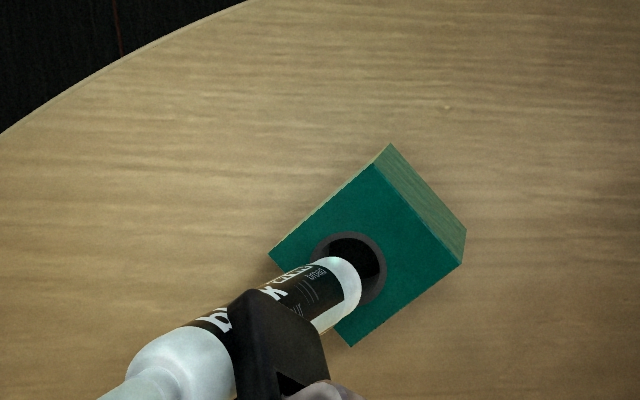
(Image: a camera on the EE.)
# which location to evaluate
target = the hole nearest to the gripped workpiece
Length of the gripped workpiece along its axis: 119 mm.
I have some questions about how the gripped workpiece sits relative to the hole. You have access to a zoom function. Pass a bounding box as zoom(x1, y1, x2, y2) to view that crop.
zoom(200, 170, 400, 370)
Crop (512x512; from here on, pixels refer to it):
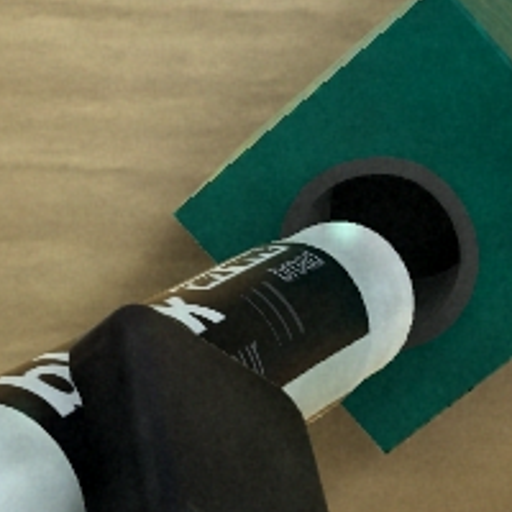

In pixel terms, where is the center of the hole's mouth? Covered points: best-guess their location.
[374, 253]

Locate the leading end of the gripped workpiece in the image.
[336, 298]

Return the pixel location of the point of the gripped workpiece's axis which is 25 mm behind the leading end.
[259, 345]

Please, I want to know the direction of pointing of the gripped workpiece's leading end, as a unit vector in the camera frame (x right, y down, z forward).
[0.33, -0.07, 0.94]

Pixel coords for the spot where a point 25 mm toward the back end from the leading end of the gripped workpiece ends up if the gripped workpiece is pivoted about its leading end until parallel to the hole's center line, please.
[281, 386]

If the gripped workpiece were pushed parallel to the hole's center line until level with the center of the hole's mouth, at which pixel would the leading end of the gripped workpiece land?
[355, 269]

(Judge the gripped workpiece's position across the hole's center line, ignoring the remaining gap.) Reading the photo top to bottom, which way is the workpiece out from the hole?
Toward the bottom

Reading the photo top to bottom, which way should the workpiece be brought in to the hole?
Toward the top

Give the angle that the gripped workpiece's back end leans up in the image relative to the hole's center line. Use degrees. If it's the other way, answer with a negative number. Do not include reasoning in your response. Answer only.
9.2

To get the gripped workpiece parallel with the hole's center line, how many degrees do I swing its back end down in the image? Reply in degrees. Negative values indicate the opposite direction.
9.2
